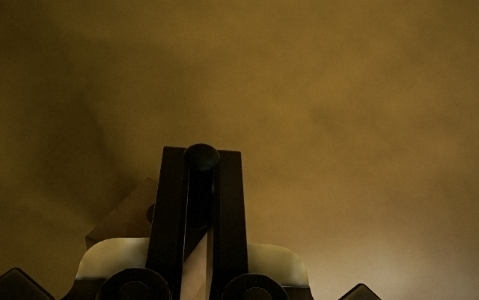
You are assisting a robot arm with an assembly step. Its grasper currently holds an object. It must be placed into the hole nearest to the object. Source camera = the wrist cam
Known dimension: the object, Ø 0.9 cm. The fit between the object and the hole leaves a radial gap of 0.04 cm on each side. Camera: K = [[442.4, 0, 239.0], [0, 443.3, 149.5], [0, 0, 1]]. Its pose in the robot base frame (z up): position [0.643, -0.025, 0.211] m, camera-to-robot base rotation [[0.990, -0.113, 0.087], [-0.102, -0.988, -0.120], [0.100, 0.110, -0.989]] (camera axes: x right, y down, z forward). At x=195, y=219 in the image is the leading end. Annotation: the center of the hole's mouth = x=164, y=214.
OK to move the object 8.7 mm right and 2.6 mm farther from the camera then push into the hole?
Not yet. That move goes the wrong way. Swing the object's back end 3° farther from the camera, pivoting on its leading end. Shift the object 8.7 mm left and 2.6 mm farther from the camera. Then guide it straight in.

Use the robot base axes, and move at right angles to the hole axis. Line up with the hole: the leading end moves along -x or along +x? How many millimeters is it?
-x, 8.3 mm

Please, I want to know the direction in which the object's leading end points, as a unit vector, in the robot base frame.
[-0.16, -0.80, -0.58]

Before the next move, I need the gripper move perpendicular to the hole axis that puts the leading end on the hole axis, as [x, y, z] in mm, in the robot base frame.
[-8.3, 2.9, -2.0]
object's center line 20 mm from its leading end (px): x=201, y=166
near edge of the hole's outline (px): x=162, y=227
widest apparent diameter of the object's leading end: 32 px
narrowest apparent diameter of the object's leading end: 25 px
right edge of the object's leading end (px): x=211, y=219
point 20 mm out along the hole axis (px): x=165, y=159
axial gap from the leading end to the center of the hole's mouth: 1.3 mm
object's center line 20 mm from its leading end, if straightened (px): x=200, y=164
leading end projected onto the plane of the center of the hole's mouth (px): x=195, y=222
